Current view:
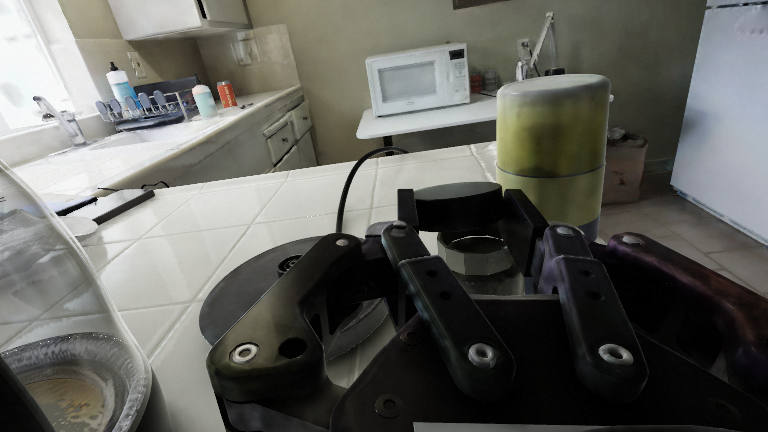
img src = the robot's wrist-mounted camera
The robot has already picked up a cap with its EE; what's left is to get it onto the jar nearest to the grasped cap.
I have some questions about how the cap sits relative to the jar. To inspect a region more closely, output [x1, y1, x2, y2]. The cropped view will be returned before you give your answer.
[340, 130, 570, 360]
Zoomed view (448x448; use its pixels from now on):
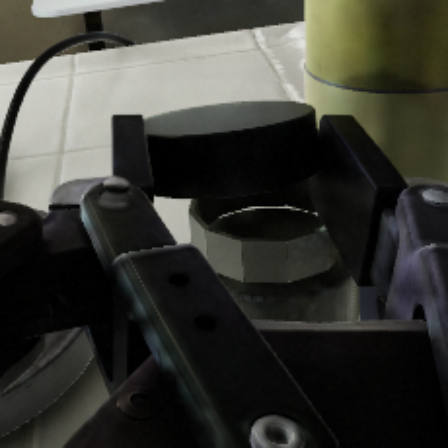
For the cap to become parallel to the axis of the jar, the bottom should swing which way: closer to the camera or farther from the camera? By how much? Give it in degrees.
farther, 13 deg
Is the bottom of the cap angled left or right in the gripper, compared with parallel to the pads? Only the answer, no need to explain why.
right
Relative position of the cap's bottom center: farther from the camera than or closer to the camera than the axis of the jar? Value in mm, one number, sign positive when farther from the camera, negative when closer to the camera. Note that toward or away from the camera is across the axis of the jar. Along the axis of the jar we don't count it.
-2.7
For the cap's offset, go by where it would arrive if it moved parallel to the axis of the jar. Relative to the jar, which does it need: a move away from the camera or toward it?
away
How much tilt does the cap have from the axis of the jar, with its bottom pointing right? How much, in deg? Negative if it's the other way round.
2
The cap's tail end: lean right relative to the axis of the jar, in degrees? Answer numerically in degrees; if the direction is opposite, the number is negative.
-2
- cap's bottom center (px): [224, 174]
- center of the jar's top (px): [266, 200]
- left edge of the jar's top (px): [188, 205]
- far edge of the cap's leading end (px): [225, 155]
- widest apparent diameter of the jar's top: 158 px
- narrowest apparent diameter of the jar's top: 75 px
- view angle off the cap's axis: 76 deg
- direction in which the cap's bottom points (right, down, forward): [0.14, 0.97, 0.21]
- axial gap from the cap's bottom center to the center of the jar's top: 9.3 mm
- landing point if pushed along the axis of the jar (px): [226, 208]
